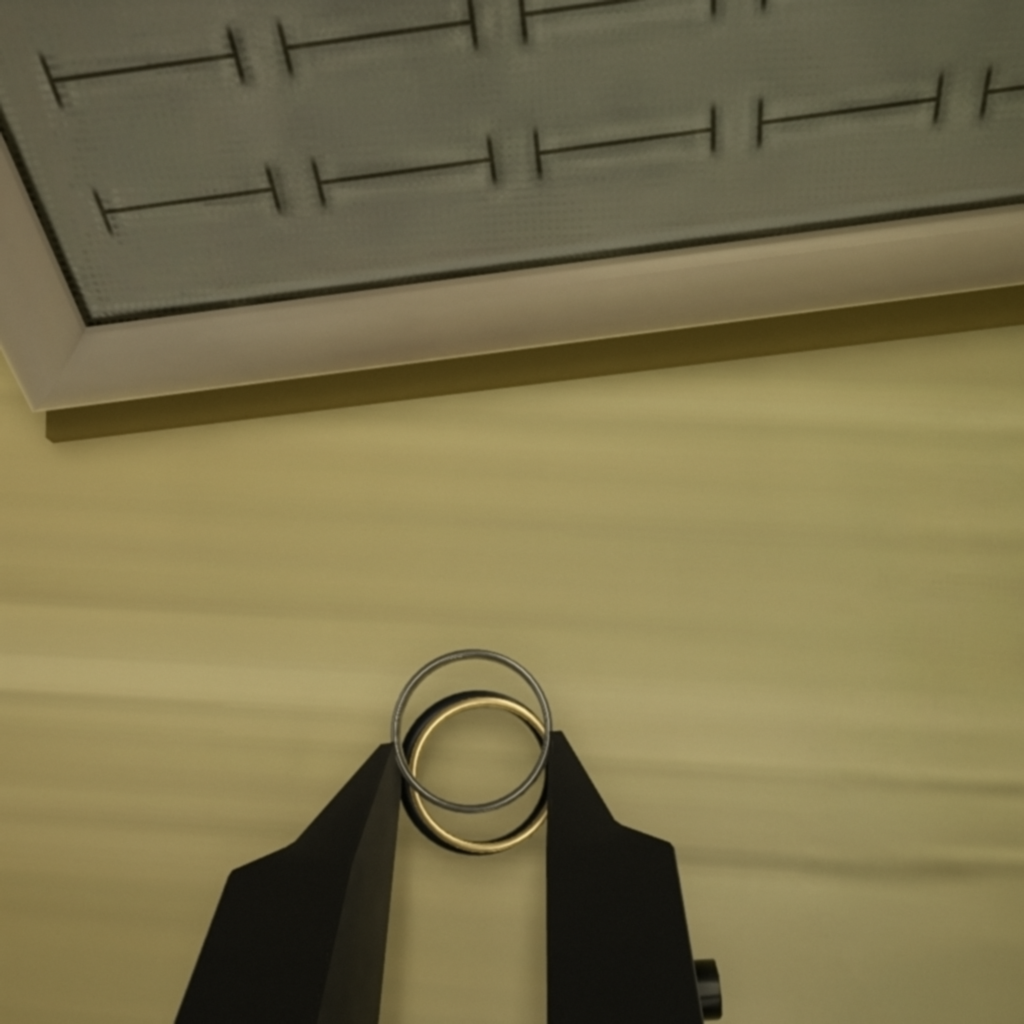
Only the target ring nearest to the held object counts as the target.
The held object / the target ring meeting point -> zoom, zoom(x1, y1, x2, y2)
zoom(250, 540, 640, 930)
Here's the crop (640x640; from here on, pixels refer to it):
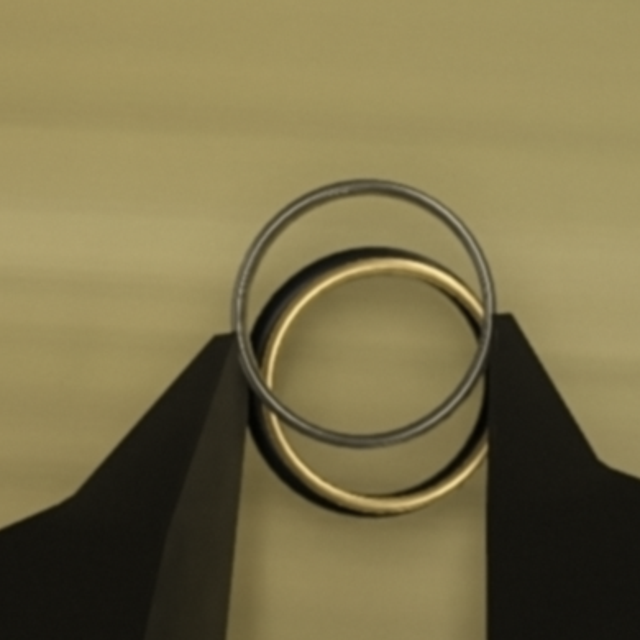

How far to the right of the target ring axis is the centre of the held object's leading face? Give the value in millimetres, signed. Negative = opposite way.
-0.4

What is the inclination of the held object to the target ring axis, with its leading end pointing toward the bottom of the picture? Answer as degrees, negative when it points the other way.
+1

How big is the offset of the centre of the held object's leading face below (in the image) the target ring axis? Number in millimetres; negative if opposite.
-4.4

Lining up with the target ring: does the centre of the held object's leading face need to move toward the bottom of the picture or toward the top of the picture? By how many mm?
down, 4.4 mm

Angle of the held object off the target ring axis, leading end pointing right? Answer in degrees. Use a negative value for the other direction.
+1

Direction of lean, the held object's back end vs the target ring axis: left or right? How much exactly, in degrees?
left, 1 deg
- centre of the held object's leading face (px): [365, 314]
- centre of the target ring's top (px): [384, 381]
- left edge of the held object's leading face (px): [234, 315]

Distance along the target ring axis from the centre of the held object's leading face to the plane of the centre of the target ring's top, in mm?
Unclear when looking along the axis: roughly 11 to 28 mm. A side view would settle it.
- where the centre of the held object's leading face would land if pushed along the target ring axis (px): [379, 329]
